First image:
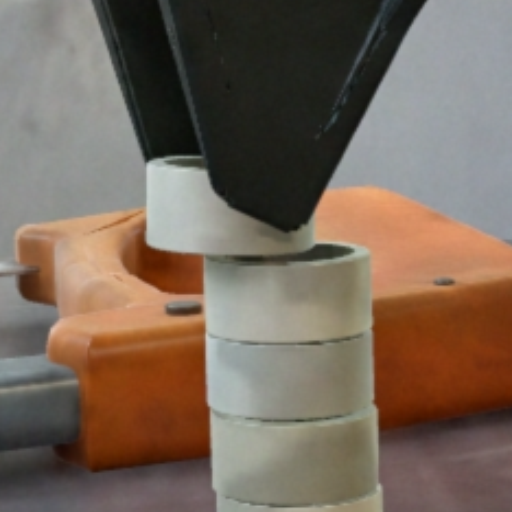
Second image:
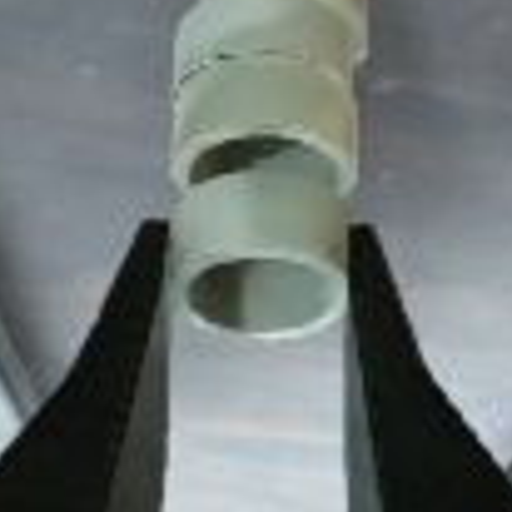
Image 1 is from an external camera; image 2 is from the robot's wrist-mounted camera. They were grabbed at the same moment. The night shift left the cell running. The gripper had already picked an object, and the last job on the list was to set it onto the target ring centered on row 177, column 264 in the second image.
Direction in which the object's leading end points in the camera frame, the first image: [-0.02, 0.99, 0.13]
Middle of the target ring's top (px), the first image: [287, 252]
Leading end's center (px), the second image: [262, 220]
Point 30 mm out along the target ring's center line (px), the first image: [282, 13]
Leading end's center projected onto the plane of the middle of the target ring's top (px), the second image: [263, 211]
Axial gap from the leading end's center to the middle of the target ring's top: 1.3 mm
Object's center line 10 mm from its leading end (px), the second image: [261, 294]
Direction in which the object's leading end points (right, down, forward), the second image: [-0.03, -0.81, 0.58]

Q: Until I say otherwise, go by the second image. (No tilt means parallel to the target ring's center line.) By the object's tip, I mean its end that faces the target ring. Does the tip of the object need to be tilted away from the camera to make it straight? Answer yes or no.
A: no

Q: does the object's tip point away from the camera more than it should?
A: yes
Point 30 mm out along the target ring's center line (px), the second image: [259, 425]
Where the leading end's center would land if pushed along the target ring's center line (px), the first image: [230, 256]
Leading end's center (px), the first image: [230, 245]
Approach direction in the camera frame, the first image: [0.03, 0.99, 0.15]

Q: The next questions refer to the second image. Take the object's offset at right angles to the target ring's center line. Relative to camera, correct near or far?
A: Near

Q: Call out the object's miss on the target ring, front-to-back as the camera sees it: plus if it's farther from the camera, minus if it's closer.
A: +7.6 mm

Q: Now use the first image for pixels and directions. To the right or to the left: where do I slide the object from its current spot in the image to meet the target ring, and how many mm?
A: To the right, 7.2 mm

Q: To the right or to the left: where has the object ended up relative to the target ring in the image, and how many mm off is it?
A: To the left, 7.2 mm
